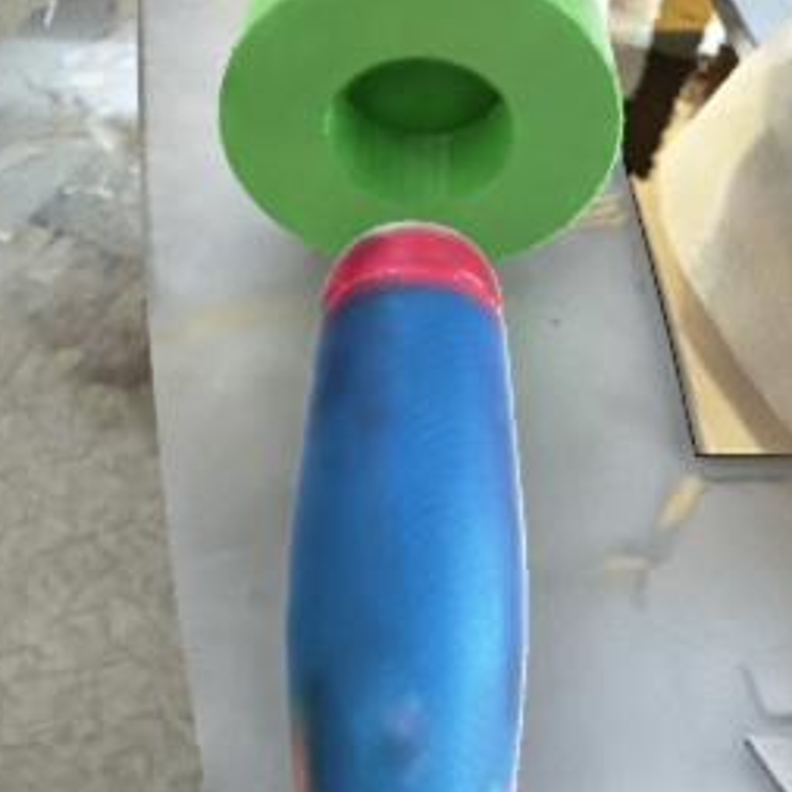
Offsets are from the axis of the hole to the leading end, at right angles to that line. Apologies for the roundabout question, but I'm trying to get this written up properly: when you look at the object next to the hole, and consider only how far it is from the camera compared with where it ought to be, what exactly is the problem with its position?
It's too far from the camera

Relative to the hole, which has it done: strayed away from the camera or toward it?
away

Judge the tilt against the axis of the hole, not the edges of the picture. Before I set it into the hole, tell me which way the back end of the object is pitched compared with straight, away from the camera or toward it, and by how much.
Away from the camera by 4°

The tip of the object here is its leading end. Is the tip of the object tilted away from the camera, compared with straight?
No

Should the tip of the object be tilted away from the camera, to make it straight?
Yes
